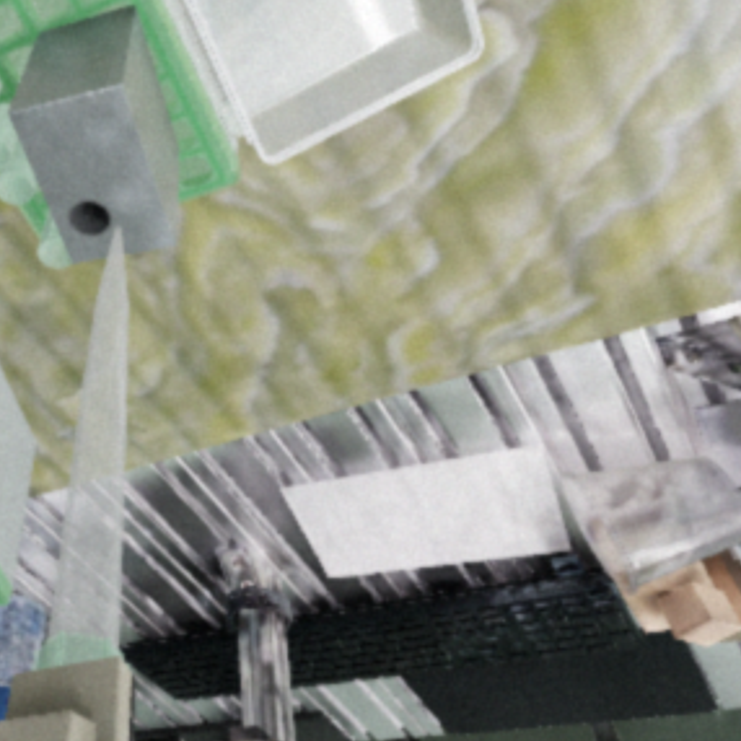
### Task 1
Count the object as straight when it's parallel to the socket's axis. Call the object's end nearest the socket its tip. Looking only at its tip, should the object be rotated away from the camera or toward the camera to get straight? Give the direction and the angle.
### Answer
Toward the camera, 6°
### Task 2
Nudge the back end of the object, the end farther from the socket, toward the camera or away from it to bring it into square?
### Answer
Away from it
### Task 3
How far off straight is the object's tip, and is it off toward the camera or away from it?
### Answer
6°, away from the camera
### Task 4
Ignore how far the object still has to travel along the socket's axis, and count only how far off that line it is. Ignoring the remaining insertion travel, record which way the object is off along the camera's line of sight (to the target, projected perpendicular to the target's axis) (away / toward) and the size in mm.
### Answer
Toward, 5 mm
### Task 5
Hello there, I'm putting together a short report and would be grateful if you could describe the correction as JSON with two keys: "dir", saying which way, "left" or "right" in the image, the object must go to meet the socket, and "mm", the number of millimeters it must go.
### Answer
{"dir": "left", "mm": 9}
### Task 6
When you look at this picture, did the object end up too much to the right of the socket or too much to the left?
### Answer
right
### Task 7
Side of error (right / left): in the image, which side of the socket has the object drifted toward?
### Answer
Right
